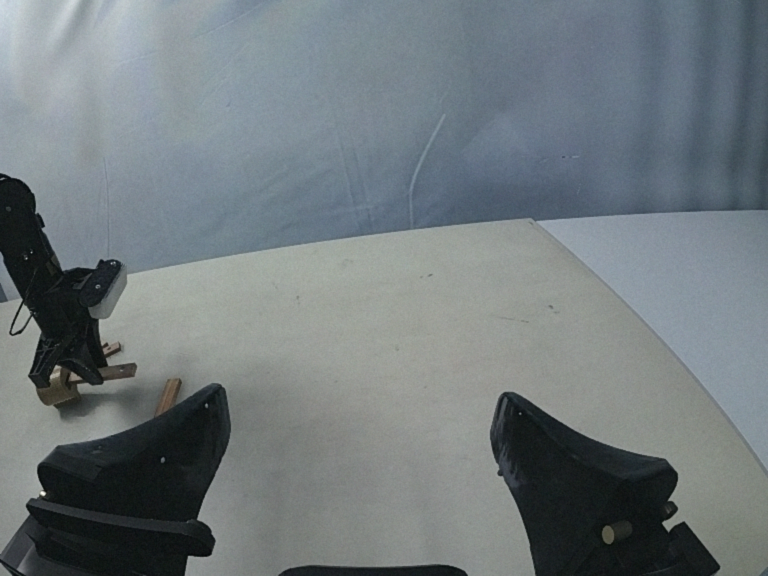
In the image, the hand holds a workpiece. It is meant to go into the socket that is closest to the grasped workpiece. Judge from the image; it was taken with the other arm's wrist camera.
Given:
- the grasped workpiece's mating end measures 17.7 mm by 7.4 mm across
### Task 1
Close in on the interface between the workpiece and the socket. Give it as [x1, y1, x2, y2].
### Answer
[30, 350, 130, 450]
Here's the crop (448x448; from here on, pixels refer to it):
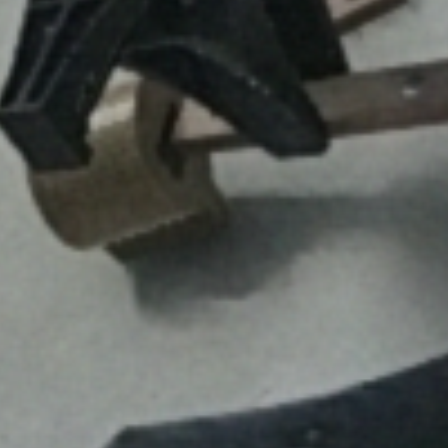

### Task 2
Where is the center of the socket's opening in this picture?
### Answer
(174, 141)

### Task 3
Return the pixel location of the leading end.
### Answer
(184, 126)

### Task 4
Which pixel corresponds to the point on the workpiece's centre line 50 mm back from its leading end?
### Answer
(305, 110)

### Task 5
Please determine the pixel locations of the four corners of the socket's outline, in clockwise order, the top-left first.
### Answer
(170, 99), (193, 131), (179, 184), (155, 152)

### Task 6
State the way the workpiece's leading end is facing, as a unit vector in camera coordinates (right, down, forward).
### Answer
[-0.97, 0.18, -0.17]

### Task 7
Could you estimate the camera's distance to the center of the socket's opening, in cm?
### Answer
53.2 cm

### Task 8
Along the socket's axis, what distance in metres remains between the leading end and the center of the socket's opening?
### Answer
0.005 m

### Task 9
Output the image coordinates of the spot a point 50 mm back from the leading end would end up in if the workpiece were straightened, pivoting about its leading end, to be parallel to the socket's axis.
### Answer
(313, 79)

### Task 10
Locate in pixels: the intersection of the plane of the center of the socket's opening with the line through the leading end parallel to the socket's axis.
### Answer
(171, 130)

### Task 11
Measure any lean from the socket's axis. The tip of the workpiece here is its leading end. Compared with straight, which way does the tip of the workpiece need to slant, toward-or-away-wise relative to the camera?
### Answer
Toward the camera

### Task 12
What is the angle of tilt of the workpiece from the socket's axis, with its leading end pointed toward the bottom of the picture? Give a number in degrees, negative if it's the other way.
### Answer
-8.3

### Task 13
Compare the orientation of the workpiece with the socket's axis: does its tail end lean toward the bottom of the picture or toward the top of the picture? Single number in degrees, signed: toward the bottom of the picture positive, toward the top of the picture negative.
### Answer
8.3

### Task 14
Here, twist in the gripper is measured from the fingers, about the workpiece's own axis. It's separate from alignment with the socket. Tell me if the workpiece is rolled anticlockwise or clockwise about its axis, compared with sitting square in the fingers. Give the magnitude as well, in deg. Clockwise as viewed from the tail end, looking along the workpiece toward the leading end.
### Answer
Can't tell exactly from this view: probably between 26.0° clockwise and 8.0° anticlockwise. A closer look or another angle would help.

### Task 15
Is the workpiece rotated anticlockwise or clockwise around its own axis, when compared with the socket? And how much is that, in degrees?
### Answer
Hard to tell from this view: somewhere between 0.0° and 34.0° anticlockwise. I'd look again from closer, or from another side.

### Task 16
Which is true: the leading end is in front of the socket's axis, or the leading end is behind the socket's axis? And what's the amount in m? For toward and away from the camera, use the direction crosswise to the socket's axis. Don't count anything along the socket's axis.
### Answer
Can't tell exactly from this view: probably between 0.002 m in front and 0.010 m behind. I'd look again from closer, or from another side.
